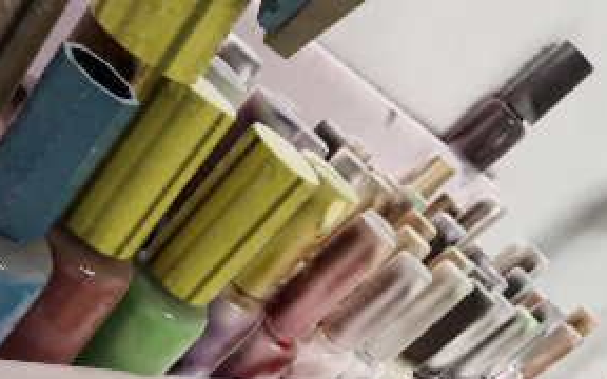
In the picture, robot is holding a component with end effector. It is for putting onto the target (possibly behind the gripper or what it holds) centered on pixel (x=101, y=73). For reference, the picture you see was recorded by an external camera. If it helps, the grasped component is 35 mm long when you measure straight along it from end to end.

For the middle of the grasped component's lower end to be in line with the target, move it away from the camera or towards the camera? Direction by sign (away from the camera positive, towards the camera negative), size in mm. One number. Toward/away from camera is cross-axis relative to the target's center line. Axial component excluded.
1.6

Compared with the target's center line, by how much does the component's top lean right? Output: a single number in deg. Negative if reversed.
-3

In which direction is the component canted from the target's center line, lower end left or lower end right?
right

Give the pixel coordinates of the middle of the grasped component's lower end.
(143, 45)

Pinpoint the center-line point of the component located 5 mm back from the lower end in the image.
(161, 17)

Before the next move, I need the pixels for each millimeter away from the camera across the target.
1.5

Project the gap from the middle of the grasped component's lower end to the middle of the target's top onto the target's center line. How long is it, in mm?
8.2 mm

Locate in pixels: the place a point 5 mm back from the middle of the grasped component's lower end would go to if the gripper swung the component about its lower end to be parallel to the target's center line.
(162, 18)

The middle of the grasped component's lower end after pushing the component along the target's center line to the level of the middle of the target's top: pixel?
(114, 87)

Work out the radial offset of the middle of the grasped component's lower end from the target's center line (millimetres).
3.3
